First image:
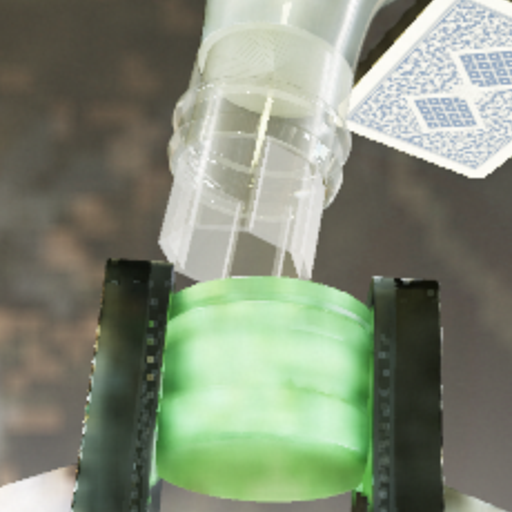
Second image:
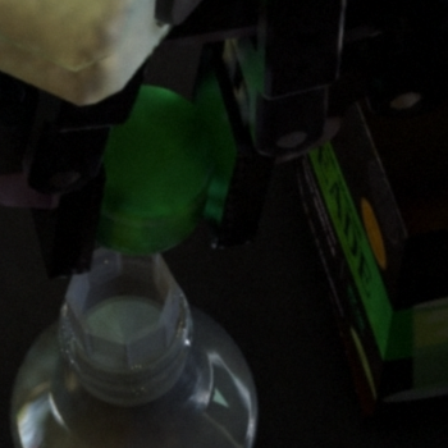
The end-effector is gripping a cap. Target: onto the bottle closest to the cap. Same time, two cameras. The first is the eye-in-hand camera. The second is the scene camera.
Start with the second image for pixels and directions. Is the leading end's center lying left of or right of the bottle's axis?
right
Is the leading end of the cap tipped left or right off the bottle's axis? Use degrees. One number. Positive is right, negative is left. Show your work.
Leading end at (134, 191)
10 mm back along its center line: (140, 167)
If it were straight, that would be at (132, 168)
The difference has a component of 7.5 px right
At about 5.78 px/mm, that's 7.5 / 5.78 = 1.3 mm
Its back end leans asin(1.3 / 10) = 7° that way, so its leading end points left
Answer: -7
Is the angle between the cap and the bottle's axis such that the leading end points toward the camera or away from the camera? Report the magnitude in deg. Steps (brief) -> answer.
Leading end at (134, 191)
10 mm back along its center line: (140, 167)
If it were straight, that would be at (132, 168)
The difference has a component of 1.3 px away from the camera
At about 5.29 px/mm, that's 1.3 / 5.29 = 0.2 mm
Its back end leans asin(0.2 / 10) = 1° that way, so its leading end points toward the camera
Answer: toward, 1 deg
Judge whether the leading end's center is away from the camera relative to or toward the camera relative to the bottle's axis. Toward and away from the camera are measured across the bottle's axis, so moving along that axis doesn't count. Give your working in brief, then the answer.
The second image: leading end at (134, 191), bottle at (121, 291)
The first image: leading end at (267, 322), bottle at (234, 261)
Let g be the gap along the axis, d the offset away from the second image's camera, and s the offset to the right in the second image
s ≈ 3.9 mm
In the second image it looks 17.3 mm out along the axis: 0.36 g + 0.93 d - 0.01 s = 17.3
In the first image it looks 6.2 mm out along the axis: 0.9 g - 0.44 d + 0.04 s = 6.2
Solving: g = 13.3 mm, d = 13.5 mm
Answer: away
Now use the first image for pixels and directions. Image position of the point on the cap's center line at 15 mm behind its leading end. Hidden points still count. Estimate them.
(261, 449)
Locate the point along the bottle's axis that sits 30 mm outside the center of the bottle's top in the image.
(187, 485)
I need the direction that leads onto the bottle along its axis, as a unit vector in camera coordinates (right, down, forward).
[0.17, -0.85, 0.49]
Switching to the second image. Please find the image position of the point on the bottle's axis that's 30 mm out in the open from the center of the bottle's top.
(115, 227)
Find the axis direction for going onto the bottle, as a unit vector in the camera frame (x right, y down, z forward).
[0.03, 0.39, 0.92]
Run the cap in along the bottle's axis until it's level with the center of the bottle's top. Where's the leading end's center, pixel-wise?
(137, 220)
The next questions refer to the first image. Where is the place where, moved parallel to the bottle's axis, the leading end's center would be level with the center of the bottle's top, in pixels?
(285, 222)
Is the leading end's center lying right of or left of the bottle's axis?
right
